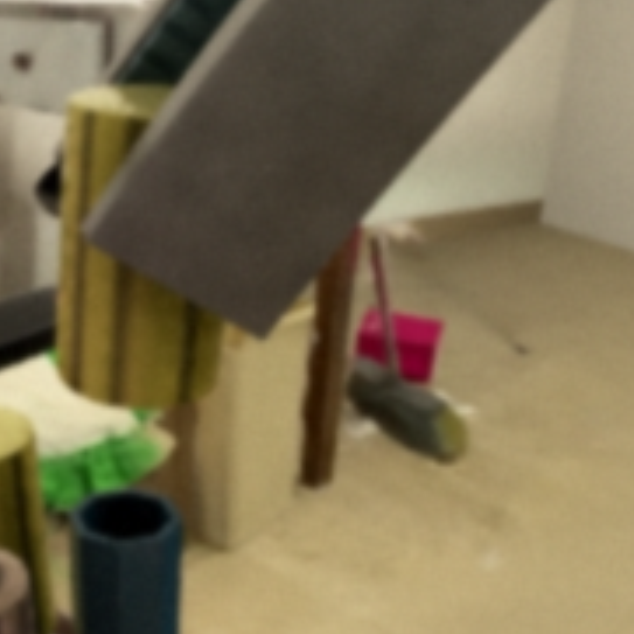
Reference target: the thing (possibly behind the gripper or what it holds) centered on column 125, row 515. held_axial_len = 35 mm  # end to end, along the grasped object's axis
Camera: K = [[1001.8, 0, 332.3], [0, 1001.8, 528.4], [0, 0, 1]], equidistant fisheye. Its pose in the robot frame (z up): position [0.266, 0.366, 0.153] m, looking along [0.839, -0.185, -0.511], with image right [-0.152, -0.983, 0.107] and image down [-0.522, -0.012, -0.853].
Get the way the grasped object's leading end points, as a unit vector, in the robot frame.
[0.06, 0.02, -1.00]
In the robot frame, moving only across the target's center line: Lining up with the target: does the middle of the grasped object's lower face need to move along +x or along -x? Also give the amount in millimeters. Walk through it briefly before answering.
Move right ≈ -1.6 mm, along [0.02, -1.00, 0.00]
Move to the far side ≈ 3.4 mm, along [1.00, 0.02, 0.00]
x: -1.6 × 0.02 + 3.4 × 1.0 = 3.4 mm
=> +x, 3.4 mm
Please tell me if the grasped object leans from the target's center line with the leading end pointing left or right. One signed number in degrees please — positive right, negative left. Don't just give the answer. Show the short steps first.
Leading end at (139, 372)
30 mm back along its center line: (154, 141)
If it were straight, that would be at (148, 138)
The difference has a component of 5.2 px right
At about 8.59 px/mm, that's 5.2 / 8.59 = 0.6 mm
Its upper end leans asin(0.6 / 30) = 1° that way, so its leading end points left
=> -1
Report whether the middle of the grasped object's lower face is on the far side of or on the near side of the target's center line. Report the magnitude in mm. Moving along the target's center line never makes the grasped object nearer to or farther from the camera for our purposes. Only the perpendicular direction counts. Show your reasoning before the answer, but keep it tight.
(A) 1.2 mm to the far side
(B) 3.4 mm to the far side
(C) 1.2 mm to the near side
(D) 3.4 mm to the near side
Leading end at (139, 372), target at (125, 515)
Gap along the axis ≈ 23.3 mm
Pushed straight on, it lands at (136, 528)
Its miss has a component of 12.7 px to the near side
Scale that way ≈ 3.7 px/mm
Offset = 12.7 / 3.7 = 3.4 mm
=> D
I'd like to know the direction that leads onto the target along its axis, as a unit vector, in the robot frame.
[0.00, 0.00, -1.00]
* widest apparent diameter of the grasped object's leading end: 164 px
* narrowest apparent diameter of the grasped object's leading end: 73 px
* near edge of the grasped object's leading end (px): (138, 411)
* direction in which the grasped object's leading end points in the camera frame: [-0.14, 0.82, 0.56]
